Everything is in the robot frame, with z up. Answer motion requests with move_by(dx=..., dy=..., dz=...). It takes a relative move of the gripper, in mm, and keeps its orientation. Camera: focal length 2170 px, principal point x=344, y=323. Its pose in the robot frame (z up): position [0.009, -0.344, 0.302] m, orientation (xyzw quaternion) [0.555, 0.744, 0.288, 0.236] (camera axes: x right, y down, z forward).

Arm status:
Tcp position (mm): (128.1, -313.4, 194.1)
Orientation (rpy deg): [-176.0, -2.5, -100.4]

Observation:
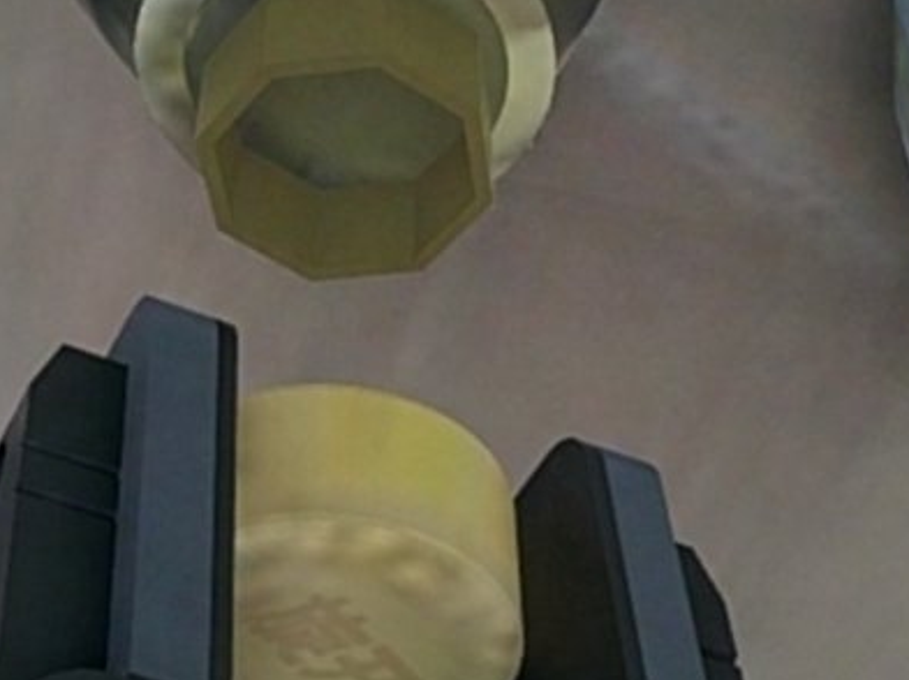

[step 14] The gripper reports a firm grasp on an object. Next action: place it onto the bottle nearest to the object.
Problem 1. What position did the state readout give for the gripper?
(128.1, -313.4, 194.1)
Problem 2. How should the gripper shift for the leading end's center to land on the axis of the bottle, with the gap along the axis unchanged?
move_by(dx=-14.6, dy=-3.1, dz=0.0)
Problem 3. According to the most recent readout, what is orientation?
[-176.0, -2.5, -100.4]
